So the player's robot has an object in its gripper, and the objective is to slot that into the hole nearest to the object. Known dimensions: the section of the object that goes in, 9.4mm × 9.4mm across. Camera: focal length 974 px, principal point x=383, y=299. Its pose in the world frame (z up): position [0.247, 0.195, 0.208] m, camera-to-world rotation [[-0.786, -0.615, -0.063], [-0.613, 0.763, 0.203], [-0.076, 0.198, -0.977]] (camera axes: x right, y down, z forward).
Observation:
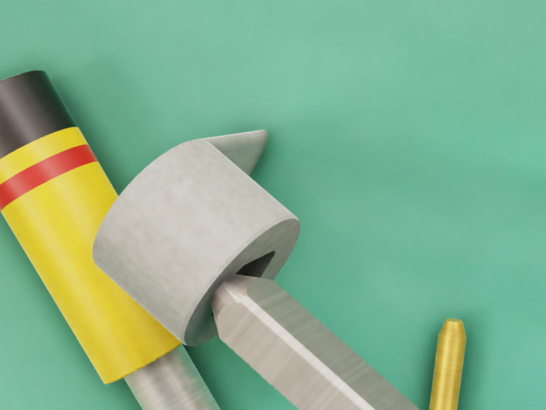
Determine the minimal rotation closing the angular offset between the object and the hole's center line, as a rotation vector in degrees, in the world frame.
[0, 0, 0]
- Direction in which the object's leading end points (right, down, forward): [-0.75, -0.65, 0.15]
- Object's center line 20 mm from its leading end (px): x=321, y=375
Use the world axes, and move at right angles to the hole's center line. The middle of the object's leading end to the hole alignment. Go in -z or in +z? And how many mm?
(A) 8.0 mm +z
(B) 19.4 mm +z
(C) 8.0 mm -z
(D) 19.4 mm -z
C
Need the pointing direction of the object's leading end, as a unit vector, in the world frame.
[0.98, -0.01, -0.21]
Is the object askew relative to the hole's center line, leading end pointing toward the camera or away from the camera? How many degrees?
0°
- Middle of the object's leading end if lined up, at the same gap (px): x=246, y=285
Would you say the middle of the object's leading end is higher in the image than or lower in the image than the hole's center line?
Lower
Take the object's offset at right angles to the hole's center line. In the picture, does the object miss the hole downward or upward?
It misses downward in the picture.
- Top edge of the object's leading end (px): x=241, y=270
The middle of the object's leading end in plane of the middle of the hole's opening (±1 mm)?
Yes
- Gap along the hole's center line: 0.5 mm
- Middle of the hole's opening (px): x=244, y=283
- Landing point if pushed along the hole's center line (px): x=222, y=287
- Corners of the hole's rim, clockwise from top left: x=239, y=267, x=278, y=248, x=247, y=297, x=208, y=319
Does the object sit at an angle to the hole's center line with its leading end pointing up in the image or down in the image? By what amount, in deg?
0°
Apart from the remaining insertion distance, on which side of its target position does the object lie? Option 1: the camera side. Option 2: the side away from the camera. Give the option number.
1
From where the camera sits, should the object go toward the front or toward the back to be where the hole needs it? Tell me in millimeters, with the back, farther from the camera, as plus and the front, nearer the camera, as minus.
+7.7 mm
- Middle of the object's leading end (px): x=224, y=289
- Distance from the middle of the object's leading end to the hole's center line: 8.2 mm
